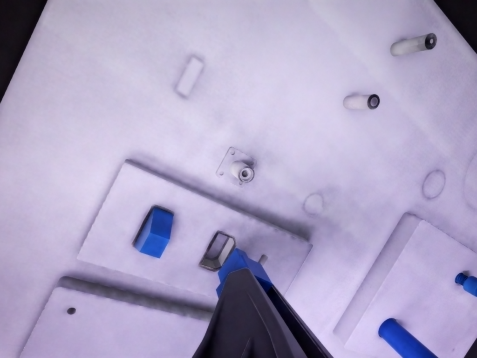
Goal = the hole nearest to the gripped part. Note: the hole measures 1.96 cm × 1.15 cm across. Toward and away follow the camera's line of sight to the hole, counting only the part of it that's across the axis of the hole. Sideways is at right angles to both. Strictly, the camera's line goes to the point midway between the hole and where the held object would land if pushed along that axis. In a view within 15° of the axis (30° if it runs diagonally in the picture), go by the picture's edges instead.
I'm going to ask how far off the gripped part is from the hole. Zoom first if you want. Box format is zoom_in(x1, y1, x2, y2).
zoom_in(170, 190, 270, 290)
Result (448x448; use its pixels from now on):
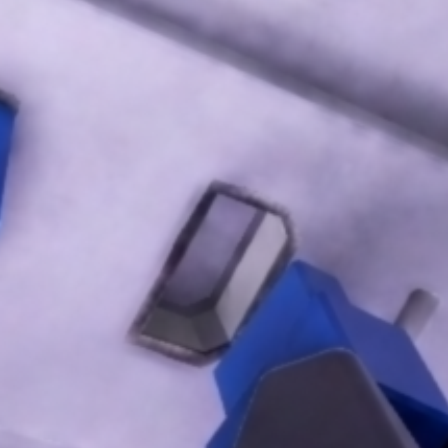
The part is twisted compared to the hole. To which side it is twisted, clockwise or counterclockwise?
Clockwise
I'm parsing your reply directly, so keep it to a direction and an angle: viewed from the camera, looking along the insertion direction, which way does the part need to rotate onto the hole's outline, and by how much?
counterclockwise 5°
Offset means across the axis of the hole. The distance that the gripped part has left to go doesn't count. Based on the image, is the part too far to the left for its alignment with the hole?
No
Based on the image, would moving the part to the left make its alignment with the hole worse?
No
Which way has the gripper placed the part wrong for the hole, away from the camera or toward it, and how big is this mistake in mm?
Away from the camera, 2.6 mm.
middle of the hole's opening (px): (220, 278)
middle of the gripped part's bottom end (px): (280, 330)
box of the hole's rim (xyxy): [144, 195, 285, 354]
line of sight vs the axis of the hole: 33°
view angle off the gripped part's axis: 38°
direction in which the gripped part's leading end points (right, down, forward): [-0.27, -0.30, 0.92]
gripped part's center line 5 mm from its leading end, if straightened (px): (294, 354)
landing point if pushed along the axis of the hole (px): (254, 280)
